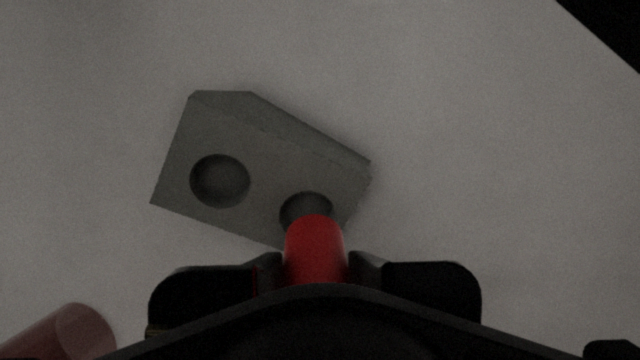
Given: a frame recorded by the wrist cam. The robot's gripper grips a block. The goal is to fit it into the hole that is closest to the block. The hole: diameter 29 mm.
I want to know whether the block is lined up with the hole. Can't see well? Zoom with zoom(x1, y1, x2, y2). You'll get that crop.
zoom(230, 160, 380, 310)
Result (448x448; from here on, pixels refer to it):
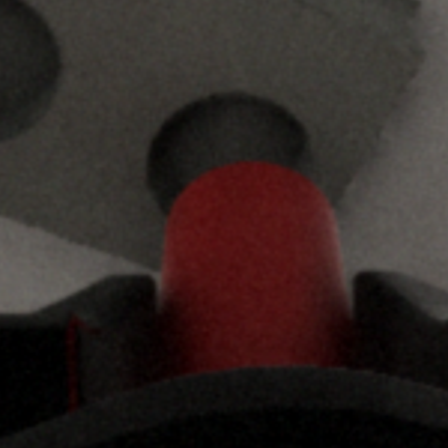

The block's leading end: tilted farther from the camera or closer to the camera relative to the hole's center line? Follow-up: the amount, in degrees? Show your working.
If it were straight, the block would be seen about 33° from end-on
It's seen about 34° from end-on
Its rear end leans 34 - 33 = 1° farther from the camera, so its leading end points closer to the camera
=> Closer, 1°

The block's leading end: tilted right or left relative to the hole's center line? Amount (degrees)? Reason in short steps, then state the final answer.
Leading end at (251, 233)
30 mm back along its center line: (255, 356)
If it were straight, that would be at (269, 353)
The difference has a component of 13.9 px left
At about 7.25 px/mm, that's 13.9 / 7.25 = 1.9 mm
Its rear end leans asin(1.9 / 30) = 4° that way, so its leading end points right
=> Right, 4°

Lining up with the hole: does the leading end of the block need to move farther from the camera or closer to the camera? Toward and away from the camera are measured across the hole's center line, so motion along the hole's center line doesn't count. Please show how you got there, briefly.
Leading end at (251, 233), hole at (230, 168)
Gap along the axis ≈ 14.5 mm
Pushed straight in, it lands at (244, 188)
Its miss has a component of 21.5 px farther from the camera
Scale that way ≈ 5.0 px/mm
Offset = 21.5 / 5.0 = 4.3 mm
=> Closer

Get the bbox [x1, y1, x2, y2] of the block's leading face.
[165, 159, 337, 303]

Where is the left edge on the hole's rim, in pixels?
(146, 180)

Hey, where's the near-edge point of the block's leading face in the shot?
(241, 159)

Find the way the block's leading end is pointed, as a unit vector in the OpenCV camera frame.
[-0.03, -0.42, 0.91]

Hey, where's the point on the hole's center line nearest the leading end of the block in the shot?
(236, 213)
